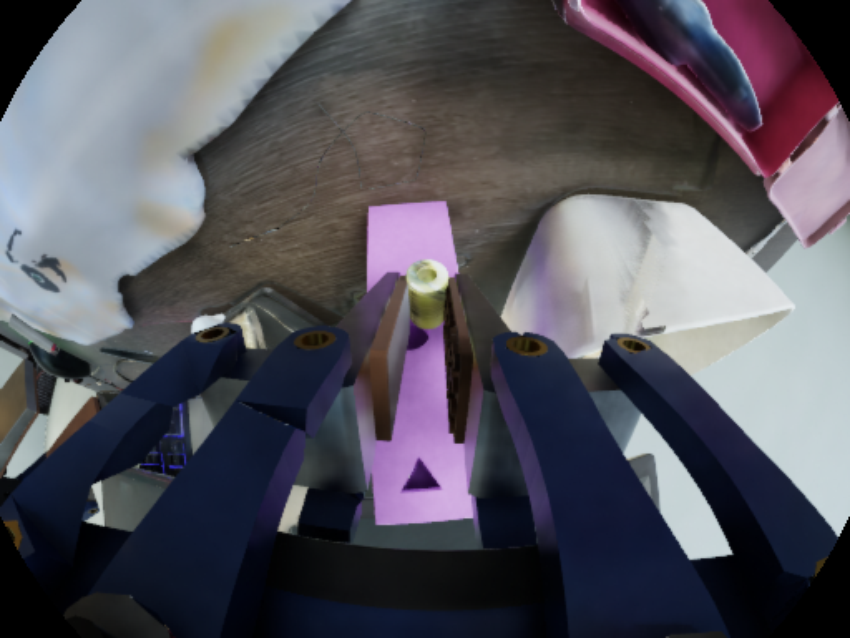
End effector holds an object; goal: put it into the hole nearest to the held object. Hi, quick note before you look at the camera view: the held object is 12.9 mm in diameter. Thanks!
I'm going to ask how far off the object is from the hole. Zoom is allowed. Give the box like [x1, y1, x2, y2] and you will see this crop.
[360, 230, 530, 400]
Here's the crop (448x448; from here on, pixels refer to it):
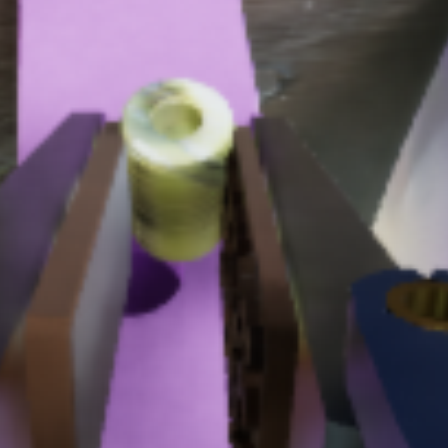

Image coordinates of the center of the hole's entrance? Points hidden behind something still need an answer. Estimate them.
(128, 263)

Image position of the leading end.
(178, 223)

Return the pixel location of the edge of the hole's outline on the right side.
(186, 260)

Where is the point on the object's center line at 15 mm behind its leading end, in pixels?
(177, 158)

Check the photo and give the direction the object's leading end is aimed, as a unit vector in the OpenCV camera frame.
[0.01, 0.51, 0.86]

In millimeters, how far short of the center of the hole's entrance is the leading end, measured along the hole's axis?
8.1 mm

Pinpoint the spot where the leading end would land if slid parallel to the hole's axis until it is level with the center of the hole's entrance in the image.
(178, 248)

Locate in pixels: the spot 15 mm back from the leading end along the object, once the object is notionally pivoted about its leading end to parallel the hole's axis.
(178, 166)

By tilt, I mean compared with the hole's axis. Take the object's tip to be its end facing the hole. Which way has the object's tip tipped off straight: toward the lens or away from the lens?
Toward the lens, by 5°.

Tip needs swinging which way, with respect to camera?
Away from the camera.

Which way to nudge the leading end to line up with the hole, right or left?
Left

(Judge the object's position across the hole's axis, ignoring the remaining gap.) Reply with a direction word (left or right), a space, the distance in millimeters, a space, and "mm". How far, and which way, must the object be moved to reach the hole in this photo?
left 7.1 mm

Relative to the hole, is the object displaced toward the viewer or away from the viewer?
Away from the viewer

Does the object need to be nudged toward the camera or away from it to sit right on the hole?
Toward it
